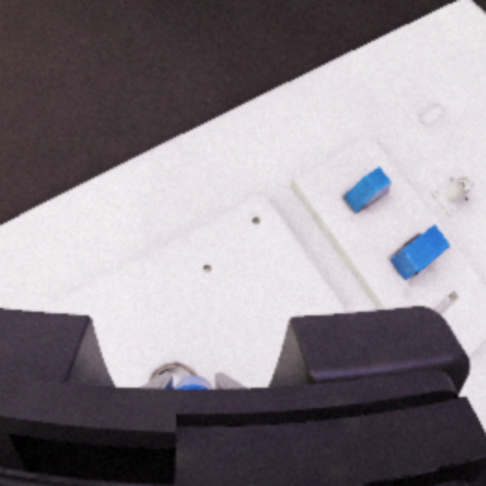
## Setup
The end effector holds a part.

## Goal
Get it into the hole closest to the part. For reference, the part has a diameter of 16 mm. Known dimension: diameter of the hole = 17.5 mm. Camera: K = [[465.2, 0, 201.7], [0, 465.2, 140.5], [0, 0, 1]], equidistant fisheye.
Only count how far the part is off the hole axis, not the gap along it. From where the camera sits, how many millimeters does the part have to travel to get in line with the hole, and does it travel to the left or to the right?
7.6 mm, to the left
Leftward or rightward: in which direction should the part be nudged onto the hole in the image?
Leftward
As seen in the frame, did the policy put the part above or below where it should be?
Below
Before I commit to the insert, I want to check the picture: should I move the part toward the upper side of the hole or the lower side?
Move it toward the upper side in the picture.
